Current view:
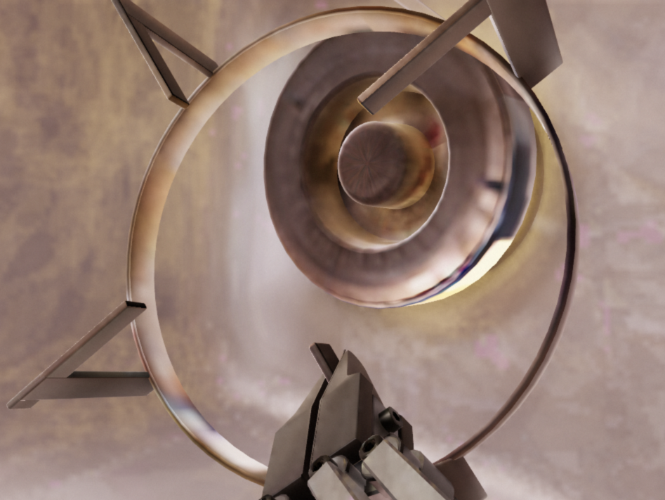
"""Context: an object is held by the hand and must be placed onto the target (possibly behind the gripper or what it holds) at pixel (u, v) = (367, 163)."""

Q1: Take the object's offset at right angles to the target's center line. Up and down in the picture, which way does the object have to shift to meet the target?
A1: Up
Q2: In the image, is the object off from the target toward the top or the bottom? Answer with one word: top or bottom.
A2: bottom
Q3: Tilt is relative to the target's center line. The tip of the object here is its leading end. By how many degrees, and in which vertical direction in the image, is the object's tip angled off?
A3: 13° down
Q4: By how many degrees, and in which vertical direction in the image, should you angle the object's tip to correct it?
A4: 13° up
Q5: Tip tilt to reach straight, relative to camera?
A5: 9° toward the camera.
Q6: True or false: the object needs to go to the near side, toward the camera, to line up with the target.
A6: False
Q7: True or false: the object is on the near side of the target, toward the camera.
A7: True
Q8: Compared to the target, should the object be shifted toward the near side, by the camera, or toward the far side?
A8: Toward the far side, 24.4 mm.
